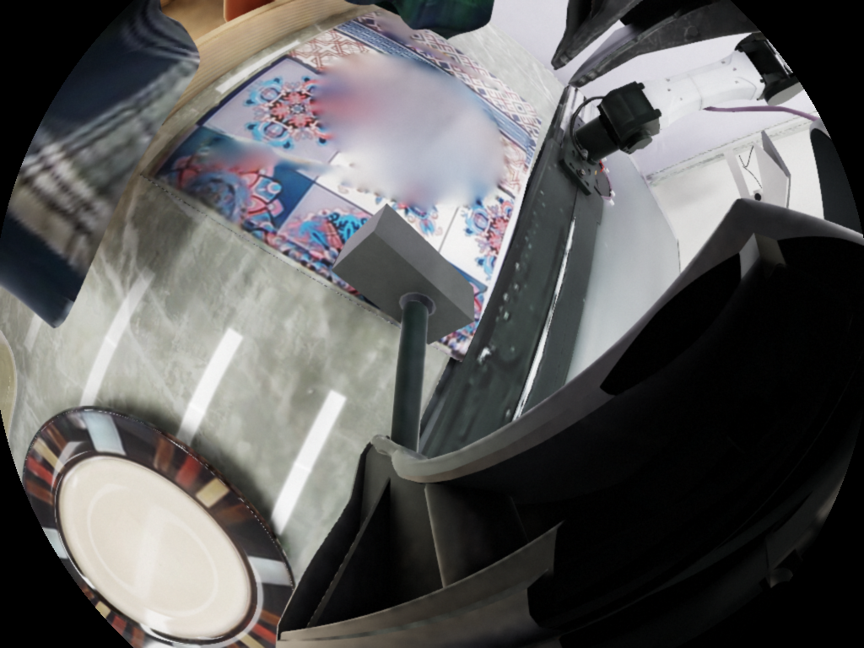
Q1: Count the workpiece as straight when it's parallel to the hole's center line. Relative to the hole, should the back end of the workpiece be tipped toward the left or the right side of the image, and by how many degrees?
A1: Toward the left side, 2 degrees

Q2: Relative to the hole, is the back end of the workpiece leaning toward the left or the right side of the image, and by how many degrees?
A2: Toward the right side, 2 degrees

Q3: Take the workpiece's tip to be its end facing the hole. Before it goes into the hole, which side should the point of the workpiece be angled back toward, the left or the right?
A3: It should be angled back toward the right.

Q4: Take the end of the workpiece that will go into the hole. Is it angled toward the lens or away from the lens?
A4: Away from the lens

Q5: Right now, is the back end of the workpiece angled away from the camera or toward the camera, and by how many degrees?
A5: Toward the camera, 8 degrees

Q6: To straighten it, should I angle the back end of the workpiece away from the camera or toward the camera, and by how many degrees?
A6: Away from the camera, 8 degrees
